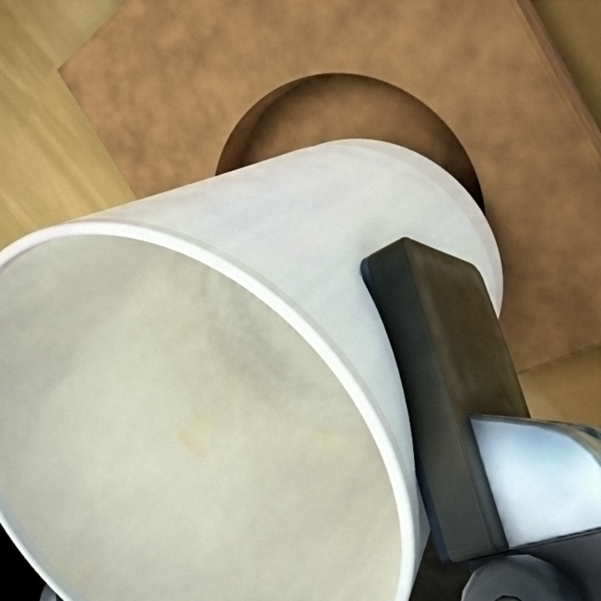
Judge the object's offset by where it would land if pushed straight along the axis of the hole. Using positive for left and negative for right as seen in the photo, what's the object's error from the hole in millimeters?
-8 mm

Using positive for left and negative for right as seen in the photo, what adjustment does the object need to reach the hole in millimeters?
+8 mm

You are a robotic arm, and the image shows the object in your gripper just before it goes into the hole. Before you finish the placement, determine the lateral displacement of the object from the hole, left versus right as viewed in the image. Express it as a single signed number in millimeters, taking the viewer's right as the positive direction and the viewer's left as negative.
+8 mm

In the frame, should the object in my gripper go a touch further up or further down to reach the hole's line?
up

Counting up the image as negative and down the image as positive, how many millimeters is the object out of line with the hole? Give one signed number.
+10 mm
